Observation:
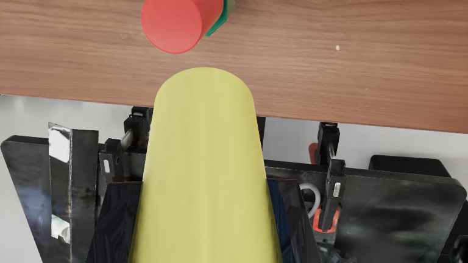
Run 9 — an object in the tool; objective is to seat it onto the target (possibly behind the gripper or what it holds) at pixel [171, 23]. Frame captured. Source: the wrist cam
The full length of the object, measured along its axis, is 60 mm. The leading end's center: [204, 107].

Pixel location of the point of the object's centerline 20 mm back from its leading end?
[205, 157]
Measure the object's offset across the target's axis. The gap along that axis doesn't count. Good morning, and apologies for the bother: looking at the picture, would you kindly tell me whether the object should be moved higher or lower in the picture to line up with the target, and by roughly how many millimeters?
Higher, by 10 mm
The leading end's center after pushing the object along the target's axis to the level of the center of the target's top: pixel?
[235, 47]
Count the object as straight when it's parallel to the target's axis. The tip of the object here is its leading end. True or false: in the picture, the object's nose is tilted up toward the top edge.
True
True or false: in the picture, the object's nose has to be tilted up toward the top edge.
False
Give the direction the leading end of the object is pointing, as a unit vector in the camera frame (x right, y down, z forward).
[-0.07, -0.70, 0.71]
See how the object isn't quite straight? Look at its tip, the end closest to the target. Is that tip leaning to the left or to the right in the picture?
Left
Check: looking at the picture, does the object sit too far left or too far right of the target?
Too far right
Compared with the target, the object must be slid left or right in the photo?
Left
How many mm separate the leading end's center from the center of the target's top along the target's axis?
66 mm
